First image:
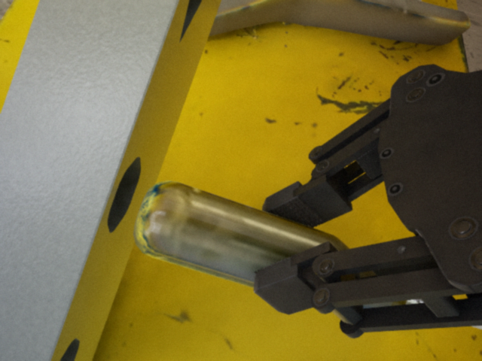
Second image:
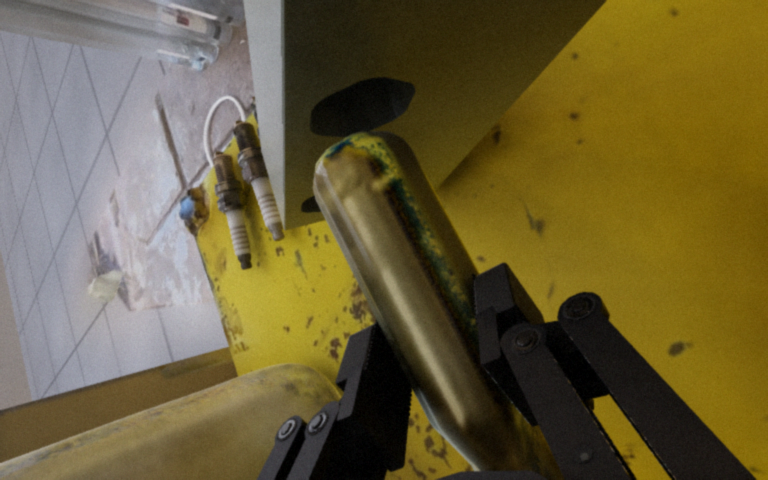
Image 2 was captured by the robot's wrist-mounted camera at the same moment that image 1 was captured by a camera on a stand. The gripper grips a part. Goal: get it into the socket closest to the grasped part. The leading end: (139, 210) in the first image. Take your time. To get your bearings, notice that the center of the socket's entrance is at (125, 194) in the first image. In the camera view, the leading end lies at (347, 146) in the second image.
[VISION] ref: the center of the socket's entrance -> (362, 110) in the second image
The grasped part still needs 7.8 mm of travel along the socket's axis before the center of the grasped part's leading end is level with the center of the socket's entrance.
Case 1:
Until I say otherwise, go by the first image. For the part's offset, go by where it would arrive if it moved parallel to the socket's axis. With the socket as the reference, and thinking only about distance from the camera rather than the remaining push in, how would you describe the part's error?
Closer to the camera than the target

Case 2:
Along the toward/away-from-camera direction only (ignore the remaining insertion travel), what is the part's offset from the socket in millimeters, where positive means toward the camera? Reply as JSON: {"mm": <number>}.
{"mm": 5.5}

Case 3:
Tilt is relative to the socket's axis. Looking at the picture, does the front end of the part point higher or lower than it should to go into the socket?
lower

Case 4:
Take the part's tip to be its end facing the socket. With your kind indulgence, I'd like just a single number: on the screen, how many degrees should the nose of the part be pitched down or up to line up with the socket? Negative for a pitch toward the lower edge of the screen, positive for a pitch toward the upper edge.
+2°

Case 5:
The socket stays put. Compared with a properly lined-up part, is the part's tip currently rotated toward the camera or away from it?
The tip is rotated 9° toward the camera.

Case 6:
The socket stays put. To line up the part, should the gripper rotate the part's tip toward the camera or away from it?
Rotate the tip 9° away from the camera.
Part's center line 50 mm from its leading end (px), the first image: (270, 253)
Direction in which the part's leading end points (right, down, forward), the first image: [-0.93, -0.32, -0.17]
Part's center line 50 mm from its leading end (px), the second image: (437, 318)
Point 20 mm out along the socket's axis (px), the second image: (385, 179)
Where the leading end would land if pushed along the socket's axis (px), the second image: (339, 119)
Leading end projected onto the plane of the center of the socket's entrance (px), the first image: (118, 203)

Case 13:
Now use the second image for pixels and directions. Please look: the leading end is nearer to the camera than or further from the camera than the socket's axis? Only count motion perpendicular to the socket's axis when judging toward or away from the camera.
Further
